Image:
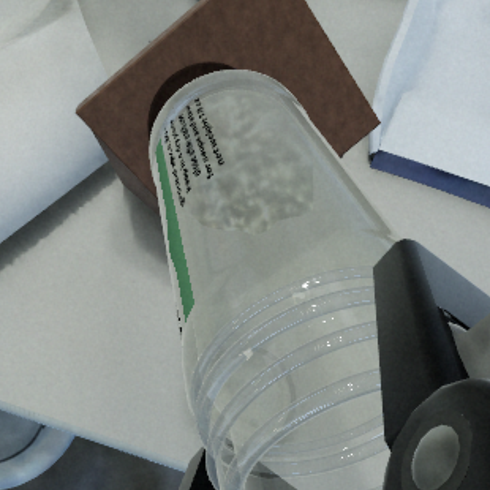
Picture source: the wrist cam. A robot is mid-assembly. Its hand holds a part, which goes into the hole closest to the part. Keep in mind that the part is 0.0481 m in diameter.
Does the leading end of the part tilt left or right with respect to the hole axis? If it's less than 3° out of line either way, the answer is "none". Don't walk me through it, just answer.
none
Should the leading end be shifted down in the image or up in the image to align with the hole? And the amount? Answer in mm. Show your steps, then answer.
Leading end at (228, 145), hole at (209, 125)
Gap along the axis ≈ 53.6 mm
Pushed straight in, it lands at (198, 113)
Its miss has a component of 12.7 px up in the image
Scale that way ≈ 2.47 px/mm
Offset = 12.7 / 2.47 = 5.1 mm
Answer: 5.1 mm down
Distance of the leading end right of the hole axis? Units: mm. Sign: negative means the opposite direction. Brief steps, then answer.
Leading end at (228, 145), hole at (209, 125)
Gap along the axis ≈ 53.6 mm
Pushed straight in, it lands at (198, 113)
Its miss has a component of 10.3 px left
Scale that way ≈ 2.44 px/mm
Offset = 10.3 / 2.44 = 4.2 mm
Answer: -4.2
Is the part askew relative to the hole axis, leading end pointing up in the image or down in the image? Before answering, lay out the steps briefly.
Leading end at (228, 145)
50 mm back along its center line: (274, 249)
If it were straight, that would be at (281, 201)
The difference has a component of 50.2 px down in the image
At about 4.22 px/mm, that's 50.2 / 4.22 = 11.9 mm
Its back end leans asin(11.9 / 50) = 14° that way, so its leading end points up in the image
Answer: up
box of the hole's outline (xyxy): [147, 62, 267, 183]
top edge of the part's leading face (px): (232, 67)
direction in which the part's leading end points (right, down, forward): [-0.21, -0.57, 0.80]
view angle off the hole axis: 16°
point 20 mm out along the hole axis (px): (219, 136)
